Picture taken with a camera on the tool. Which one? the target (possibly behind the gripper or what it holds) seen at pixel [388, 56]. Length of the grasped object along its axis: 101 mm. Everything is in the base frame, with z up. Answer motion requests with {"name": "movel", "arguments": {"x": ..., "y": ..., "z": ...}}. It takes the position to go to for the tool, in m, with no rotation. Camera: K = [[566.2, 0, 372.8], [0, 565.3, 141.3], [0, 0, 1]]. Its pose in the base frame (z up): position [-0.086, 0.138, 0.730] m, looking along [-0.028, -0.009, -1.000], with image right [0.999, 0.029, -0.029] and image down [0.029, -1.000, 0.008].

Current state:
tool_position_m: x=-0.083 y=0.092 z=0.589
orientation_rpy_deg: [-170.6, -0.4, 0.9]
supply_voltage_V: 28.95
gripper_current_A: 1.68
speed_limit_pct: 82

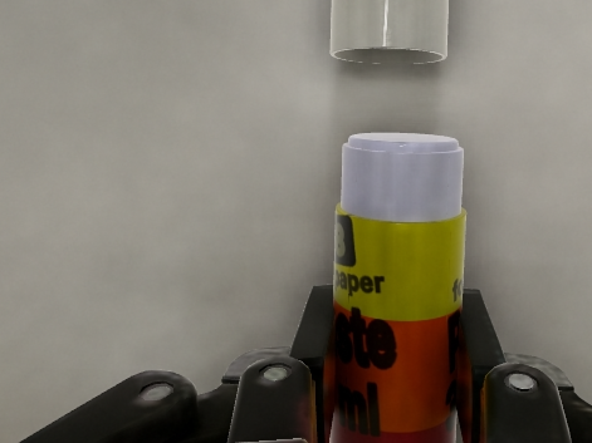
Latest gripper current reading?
1.68 A
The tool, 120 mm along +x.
{"name": "movel", "arguments": {"x": 0.037, "y": 0.092, "z": 0.589}}
